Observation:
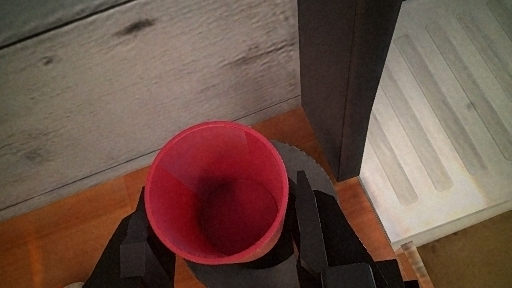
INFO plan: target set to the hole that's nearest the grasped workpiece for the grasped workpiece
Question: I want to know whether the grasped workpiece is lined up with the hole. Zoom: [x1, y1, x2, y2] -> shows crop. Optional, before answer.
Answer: [130, 78, 340, 288]
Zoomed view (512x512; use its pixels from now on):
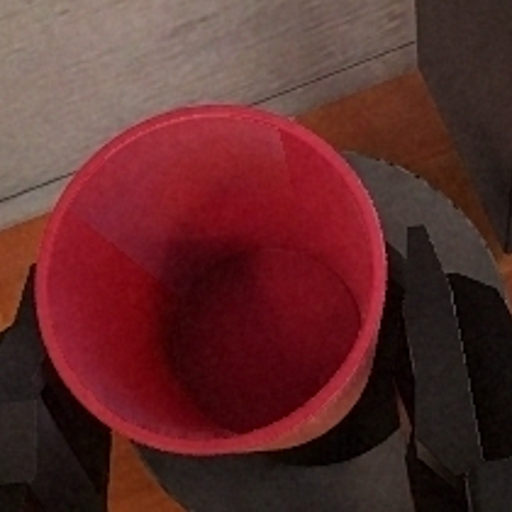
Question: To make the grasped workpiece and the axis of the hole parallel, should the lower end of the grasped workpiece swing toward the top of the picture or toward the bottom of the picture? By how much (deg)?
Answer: 3° down
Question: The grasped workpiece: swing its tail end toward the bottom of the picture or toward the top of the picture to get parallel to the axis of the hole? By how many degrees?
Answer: 3° up
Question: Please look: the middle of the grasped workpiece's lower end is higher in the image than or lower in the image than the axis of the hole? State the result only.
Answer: lower
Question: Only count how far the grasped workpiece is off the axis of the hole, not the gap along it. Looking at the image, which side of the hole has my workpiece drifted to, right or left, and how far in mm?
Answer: Left, 6 mm
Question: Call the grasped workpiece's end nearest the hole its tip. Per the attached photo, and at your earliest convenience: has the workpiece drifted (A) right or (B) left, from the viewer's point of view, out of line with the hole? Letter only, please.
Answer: B
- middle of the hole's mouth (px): (308, 337)
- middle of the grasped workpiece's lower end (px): (269, 341)
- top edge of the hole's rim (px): (308, 217)
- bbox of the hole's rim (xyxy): [185, 217, 435, 466]
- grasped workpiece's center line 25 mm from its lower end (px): (246, 314)
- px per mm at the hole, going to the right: 6.1
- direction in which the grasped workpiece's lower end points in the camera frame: [0.10, 0.30, 0.95]
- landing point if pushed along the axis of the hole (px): (273, 347)
